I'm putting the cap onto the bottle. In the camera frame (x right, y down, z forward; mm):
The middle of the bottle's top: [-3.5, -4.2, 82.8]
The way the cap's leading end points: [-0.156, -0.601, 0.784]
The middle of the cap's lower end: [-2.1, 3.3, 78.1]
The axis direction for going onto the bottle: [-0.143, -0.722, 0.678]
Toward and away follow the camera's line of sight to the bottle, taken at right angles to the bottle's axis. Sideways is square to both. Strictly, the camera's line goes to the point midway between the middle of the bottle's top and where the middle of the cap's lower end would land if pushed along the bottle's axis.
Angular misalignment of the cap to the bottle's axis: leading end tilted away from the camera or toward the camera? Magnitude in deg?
9 degrees away
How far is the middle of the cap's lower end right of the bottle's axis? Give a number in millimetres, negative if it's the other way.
0.0
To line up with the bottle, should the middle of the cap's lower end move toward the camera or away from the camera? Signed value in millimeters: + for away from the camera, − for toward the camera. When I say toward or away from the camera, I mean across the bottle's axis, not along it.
-1.7
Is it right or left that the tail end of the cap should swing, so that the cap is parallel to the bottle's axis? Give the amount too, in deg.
2 degrees left
